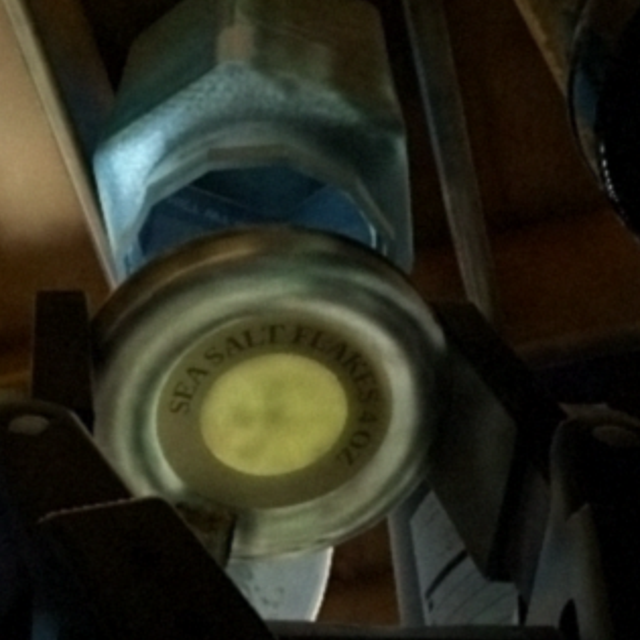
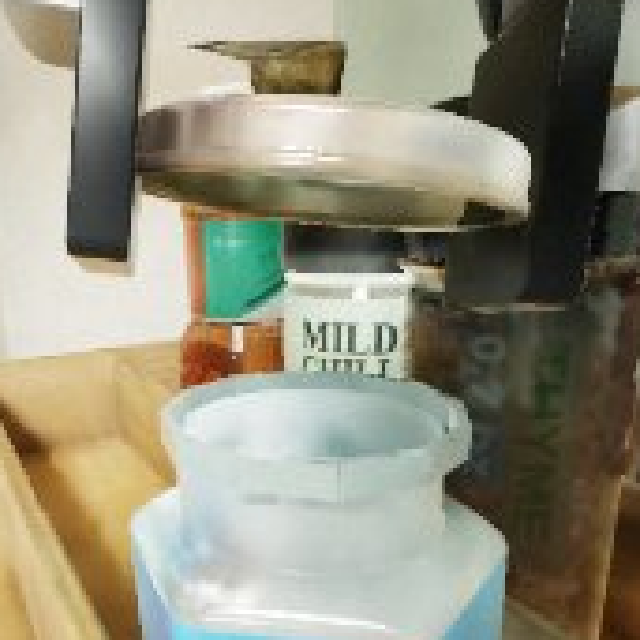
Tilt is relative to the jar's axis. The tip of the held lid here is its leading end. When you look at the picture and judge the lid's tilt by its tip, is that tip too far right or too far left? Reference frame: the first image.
The tip is too far left.
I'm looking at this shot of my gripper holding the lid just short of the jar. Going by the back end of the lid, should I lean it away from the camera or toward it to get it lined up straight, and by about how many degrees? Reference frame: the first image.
Away from the camera, 3°
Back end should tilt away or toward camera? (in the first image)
away
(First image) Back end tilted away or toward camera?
toward
